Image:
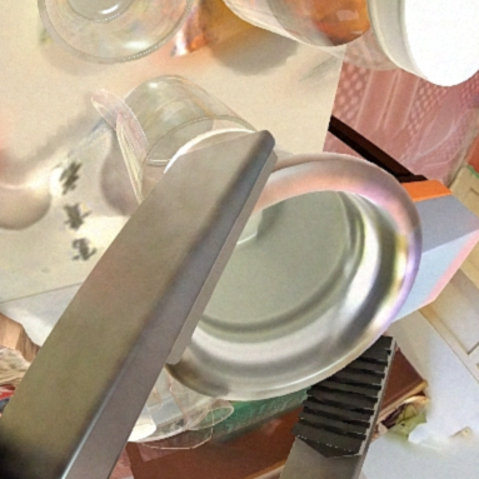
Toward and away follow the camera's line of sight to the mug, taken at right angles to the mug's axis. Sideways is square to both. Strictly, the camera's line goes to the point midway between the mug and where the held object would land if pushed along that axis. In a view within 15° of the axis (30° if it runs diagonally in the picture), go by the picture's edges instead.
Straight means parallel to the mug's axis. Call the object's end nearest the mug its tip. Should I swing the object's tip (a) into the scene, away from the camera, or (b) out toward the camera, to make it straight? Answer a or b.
b
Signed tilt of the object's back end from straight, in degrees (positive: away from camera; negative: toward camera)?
-14°
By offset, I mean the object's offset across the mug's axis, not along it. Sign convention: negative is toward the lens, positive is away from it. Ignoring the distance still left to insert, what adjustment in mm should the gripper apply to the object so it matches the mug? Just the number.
18.9
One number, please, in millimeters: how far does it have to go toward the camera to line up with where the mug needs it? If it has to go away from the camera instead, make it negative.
-18.9 mm
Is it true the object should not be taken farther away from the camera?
No
